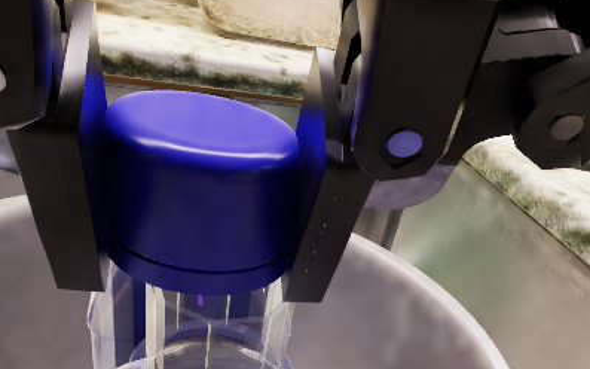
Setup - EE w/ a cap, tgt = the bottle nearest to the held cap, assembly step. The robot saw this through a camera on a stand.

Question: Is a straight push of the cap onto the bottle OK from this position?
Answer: No. Move the cap 0.004 m to the right and 0.005 m toward the viewer. Then push it straight on.

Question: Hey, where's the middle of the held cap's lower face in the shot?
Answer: (201, 245)

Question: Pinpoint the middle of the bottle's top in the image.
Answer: (223, 281)

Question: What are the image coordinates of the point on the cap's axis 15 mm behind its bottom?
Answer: (205, 164)

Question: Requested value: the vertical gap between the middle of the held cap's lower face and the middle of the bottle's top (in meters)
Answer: 0.004

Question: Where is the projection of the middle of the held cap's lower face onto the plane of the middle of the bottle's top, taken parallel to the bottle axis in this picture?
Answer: (200, 262)

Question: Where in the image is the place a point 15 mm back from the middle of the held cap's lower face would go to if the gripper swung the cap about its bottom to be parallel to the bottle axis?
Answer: (206, 165)

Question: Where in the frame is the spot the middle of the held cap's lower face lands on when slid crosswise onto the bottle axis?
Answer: (225, 264)
